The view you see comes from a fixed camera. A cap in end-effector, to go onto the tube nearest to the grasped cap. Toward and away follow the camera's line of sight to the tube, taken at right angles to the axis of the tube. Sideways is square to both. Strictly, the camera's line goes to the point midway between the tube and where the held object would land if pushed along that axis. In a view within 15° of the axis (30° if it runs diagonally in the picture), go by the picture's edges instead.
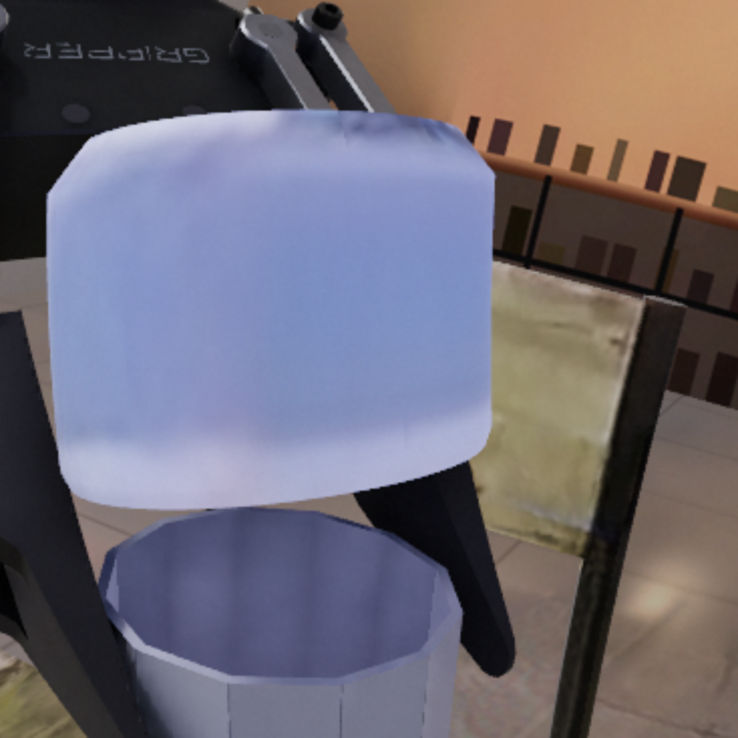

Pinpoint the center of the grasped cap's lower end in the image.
(276, 452)

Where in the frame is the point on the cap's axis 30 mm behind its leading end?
(271, 183)

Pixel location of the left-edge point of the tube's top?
(97, 570)

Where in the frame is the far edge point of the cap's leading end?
(285, 417)

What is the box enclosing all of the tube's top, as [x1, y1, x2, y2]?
[96, 506, 461, 685]

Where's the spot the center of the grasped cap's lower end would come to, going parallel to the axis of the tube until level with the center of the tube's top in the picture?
(267, 575)

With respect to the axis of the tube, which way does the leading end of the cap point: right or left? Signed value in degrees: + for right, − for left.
10

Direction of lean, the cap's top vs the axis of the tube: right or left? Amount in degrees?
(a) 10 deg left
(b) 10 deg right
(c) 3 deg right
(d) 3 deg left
a

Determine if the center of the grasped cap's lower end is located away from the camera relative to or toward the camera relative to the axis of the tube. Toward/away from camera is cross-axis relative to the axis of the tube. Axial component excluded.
away

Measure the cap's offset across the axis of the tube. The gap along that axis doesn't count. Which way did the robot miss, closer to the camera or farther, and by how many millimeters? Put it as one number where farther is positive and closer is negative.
+2 mm

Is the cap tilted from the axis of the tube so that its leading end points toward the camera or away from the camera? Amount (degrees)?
toward, 9 deg

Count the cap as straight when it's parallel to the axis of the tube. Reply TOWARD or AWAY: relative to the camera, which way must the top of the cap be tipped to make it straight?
TOWARD
